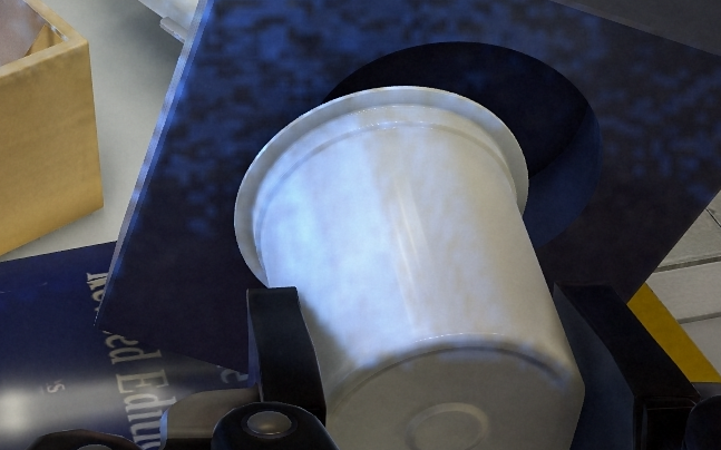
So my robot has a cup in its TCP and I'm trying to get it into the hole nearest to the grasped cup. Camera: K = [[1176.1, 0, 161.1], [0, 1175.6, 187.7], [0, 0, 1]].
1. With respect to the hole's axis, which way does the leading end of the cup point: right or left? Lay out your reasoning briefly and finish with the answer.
Leading end at (379, 208)
30 mm back along its center line: (419, 343)
If it were straight, that would be at (375, 346)
The difference has a component of 44.0 px right
At about 7.09 px/mm, that's 44.0 / 7.09 = 6.2 mm
Its tail end leans asin(6.2 / 30) = 12° that way, so its leading end points left
So: Left
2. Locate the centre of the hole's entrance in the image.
(448, 165)
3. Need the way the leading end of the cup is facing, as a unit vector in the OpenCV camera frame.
[-0.04, -0.63, 0.77]
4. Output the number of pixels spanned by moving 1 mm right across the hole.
6.1
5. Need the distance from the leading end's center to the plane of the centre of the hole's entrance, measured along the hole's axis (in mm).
11.6
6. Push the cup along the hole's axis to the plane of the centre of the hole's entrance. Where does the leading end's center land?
(381, 163)
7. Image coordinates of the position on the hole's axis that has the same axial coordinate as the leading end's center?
(449, 211)
